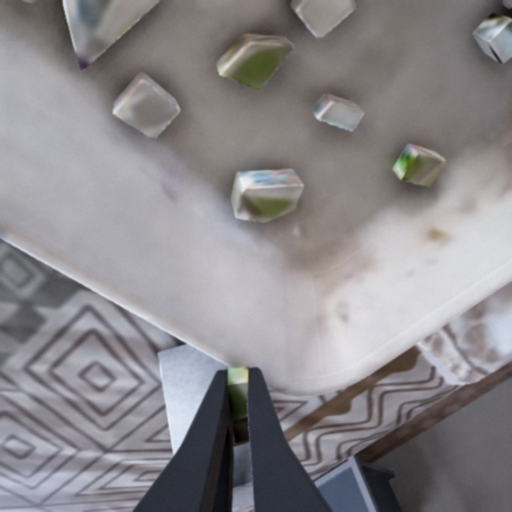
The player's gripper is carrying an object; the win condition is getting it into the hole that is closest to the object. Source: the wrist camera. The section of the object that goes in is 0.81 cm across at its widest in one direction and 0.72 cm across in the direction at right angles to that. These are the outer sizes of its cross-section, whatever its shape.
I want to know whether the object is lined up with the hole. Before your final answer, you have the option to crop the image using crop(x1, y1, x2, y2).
crop(170, 310, 310, 450)
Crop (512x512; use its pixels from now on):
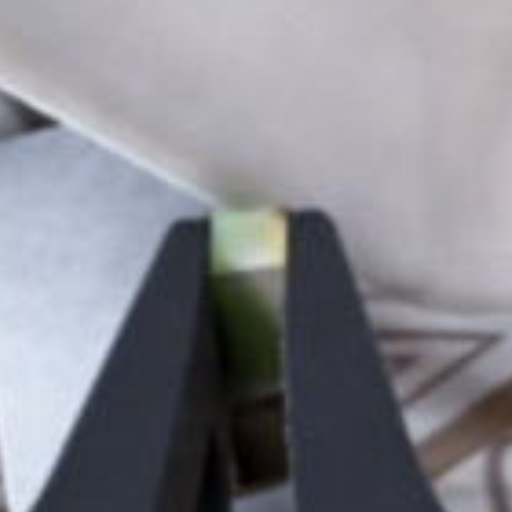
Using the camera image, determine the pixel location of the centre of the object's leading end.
(262, 367)
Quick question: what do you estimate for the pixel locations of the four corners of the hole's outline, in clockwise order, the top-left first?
(210, 382), (310, 351), (343, 455), (238, 488)
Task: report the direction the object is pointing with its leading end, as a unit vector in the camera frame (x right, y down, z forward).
[0.10, 0.93, 0.36]
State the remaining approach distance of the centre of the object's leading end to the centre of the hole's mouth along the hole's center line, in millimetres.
14 mm
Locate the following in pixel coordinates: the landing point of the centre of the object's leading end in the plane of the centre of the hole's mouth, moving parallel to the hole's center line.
(279, 448)
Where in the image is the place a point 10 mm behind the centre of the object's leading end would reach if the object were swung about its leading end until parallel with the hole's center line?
(247, 300)
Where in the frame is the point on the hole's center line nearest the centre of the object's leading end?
(257, 335)
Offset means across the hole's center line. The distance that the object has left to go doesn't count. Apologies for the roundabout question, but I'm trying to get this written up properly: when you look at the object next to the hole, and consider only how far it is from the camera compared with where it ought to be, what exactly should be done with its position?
Move it farther from the camera
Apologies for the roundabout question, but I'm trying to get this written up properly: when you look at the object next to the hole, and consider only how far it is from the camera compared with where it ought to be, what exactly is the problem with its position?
It's too close to the camera
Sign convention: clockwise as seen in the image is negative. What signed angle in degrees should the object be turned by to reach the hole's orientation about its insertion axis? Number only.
7
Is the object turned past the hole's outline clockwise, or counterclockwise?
clockwise
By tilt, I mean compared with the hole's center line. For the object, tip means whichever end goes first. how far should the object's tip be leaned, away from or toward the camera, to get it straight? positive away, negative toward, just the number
+22°
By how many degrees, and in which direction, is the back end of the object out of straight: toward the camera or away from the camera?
22°, away from the camera
